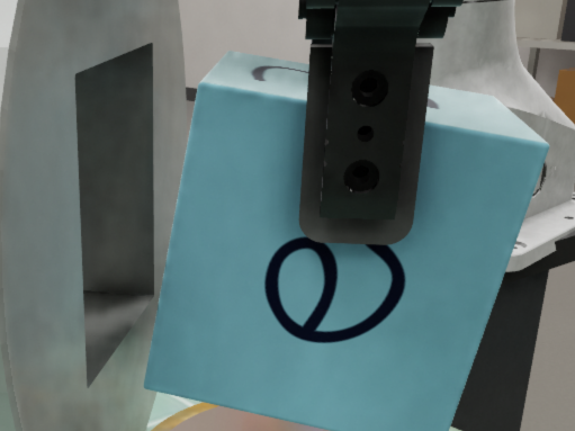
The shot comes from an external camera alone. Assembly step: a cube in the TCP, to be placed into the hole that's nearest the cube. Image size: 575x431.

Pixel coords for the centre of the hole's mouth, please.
[121, 205]
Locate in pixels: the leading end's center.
[187, 210]
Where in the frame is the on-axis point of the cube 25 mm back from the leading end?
[287, 229]
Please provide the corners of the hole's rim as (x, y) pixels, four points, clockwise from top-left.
[74, 74], [152, 41], [154, 296], [87, 389]
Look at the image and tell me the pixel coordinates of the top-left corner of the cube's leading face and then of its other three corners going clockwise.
[227, 49], [179, 297], [142, 389], [198, 81]
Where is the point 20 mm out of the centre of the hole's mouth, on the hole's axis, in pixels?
[200, 209]
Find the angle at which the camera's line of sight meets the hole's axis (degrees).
75 degrees
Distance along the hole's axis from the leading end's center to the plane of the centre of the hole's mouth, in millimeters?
16.7 mm
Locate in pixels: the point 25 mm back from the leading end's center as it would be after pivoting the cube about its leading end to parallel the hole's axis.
[289, 214]
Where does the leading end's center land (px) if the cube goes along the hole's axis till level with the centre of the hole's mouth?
[122, 207]
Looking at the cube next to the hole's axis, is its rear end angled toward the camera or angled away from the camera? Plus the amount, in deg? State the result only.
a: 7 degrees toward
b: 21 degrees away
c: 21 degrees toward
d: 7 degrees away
d
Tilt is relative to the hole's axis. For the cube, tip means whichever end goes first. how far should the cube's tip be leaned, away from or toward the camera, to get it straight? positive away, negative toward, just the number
+7°
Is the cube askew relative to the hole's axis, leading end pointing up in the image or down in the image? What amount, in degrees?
Up, 8 degrees
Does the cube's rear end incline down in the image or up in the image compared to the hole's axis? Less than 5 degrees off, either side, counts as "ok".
Down
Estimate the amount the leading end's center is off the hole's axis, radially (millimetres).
0.7 mm
